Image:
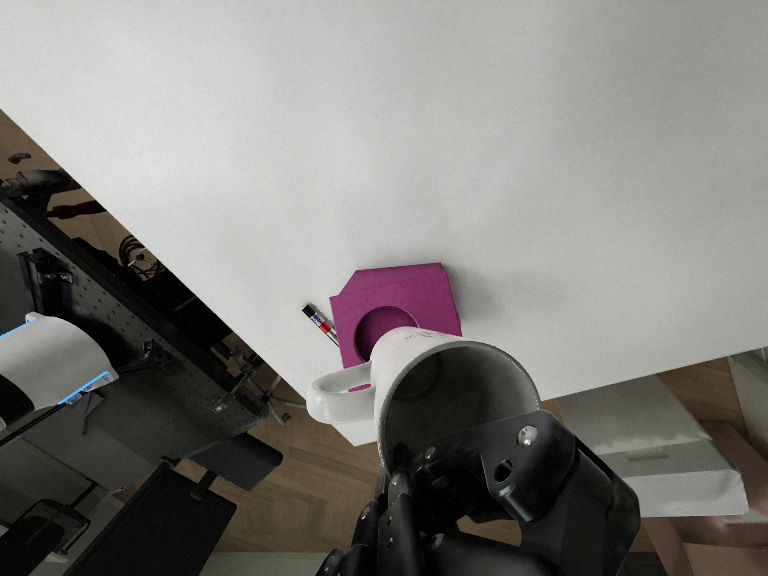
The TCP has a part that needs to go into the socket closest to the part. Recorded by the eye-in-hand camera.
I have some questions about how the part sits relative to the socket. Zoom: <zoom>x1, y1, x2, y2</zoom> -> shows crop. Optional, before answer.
<zoom>320, 240, 550, 470</zoom>
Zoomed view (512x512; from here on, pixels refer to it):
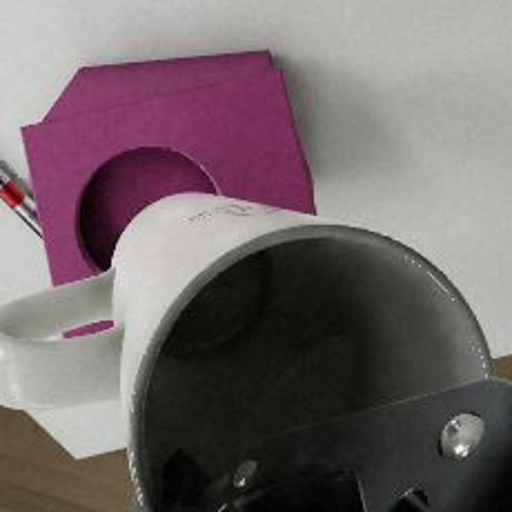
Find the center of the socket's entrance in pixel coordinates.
(150, 221)
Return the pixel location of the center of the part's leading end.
(191, 274)
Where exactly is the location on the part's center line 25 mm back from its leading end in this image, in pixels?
(206, 290)
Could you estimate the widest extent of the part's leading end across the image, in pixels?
167
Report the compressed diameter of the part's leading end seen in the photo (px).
158
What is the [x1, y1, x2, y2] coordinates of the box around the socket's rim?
[74, 145, 226, 299]
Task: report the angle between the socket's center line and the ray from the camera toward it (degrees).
6
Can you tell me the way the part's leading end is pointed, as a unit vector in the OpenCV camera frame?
[-0.14, 0.03, 0.99]
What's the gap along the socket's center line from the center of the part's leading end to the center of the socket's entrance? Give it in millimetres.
Unclear when looking along the axis: about 21 to 51 mm. A look from the side would settle it.
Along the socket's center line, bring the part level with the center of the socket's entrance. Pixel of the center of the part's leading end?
(187, 261)
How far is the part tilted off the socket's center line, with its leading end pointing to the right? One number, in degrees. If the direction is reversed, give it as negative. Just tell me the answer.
-9
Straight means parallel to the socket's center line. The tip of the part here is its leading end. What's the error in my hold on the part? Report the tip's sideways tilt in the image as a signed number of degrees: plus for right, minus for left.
-9°
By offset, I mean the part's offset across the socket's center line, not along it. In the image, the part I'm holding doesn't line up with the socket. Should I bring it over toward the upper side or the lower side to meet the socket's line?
upper
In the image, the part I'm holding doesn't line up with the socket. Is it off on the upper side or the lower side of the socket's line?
lower
